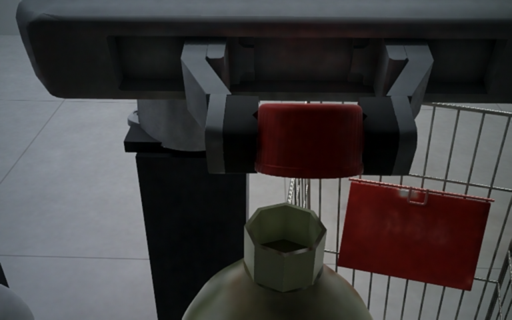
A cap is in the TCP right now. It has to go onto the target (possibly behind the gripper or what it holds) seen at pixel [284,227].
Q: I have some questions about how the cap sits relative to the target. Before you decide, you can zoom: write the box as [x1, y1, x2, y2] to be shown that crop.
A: [160, 80, 370, 290]
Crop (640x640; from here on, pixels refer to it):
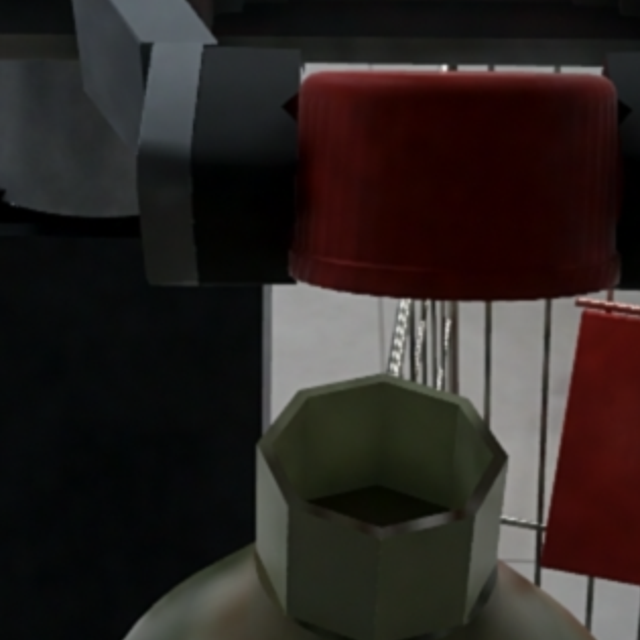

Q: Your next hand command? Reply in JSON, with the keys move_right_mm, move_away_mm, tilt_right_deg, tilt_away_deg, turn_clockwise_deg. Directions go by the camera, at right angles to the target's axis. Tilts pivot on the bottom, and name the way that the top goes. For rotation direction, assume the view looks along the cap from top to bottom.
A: {"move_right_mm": -5.7, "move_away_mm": -0.7, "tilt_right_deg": 3, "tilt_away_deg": -26, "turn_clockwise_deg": 0}
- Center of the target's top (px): (380, 449)
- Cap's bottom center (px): (452, 275)
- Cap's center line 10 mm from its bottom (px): (454, 169)
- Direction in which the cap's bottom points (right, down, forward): [-0.01, 0.99, 0.13]
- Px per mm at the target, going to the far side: 6.4
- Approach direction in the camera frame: [-0.01, 0.84, 0.54]
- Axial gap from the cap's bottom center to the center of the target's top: 21.4 mm
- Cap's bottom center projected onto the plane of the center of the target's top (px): (437, 449)
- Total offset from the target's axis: 5.8 mm
